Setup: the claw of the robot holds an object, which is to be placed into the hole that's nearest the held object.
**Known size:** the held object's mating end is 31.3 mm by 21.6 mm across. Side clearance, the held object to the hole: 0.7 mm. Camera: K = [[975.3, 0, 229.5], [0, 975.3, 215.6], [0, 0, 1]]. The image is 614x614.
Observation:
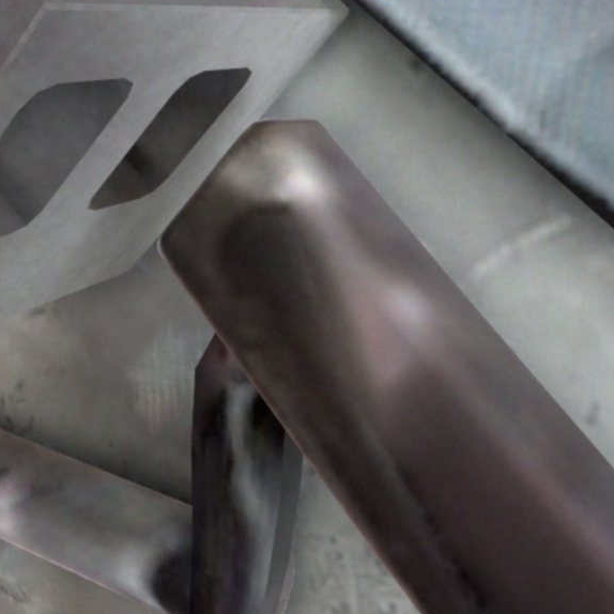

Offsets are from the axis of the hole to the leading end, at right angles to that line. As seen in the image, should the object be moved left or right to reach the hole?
Left
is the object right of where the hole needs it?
yes
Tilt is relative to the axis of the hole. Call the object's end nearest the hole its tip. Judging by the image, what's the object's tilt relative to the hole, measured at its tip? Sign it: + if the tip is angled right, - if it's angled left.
2°
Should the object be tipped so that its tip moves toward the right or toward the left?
Its tip should move toward the left.
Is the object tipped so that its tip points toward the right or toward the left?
Its tip points toward the right.
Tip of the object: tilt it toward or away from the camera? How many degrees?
Toward, 7°
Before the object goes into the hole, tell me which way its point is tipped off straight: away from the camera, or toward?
Away
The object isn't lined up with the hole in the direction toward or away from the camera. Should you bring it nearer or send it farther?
Farther
